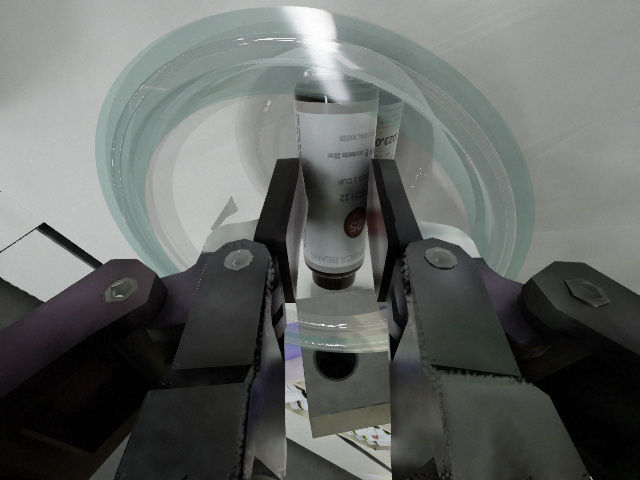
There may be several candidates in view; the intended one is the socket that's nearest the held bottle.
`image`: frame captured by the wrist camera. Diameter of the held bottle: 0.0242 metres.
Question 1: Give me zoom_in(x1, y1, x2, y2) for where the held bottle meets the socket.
zoom_in(200, 40, 590, 430)
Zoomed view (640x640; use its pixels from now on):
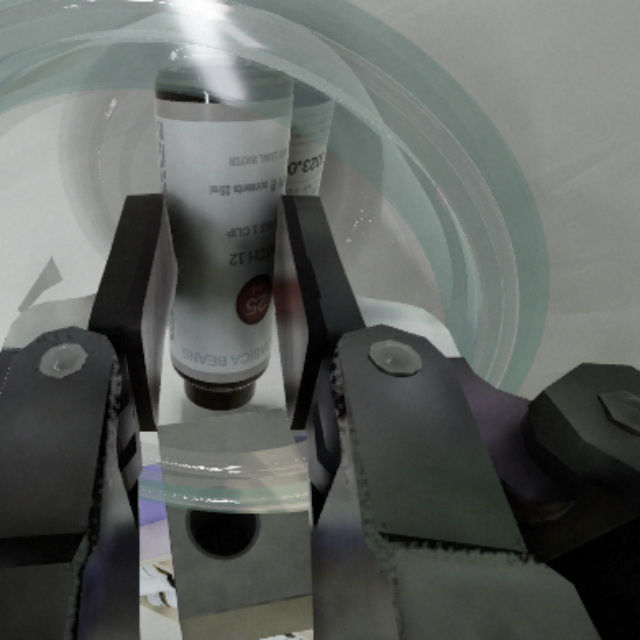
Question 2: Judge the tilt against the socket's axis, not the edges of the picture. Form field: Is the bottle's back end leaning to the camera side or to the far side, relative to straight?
The back end leans 11° to the far side.
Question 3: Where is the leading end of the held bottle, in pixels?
(219, 386)
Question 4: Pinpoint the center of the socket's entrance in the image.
(222, 520)
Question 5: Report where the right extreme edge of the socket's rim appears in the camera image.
(256, 522)
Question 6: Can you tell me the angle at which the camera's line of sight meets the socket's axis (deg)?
24 deg
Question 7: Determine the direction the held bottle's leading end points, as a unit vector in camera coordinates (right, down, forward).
[0.02, 0.84, 0.54]
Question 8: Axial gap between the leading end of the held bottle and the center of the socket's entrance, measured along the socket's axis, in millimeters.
79.0 mm
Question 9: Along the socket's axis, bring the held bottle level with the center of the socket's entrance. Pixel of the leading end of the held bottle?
(216, 520)
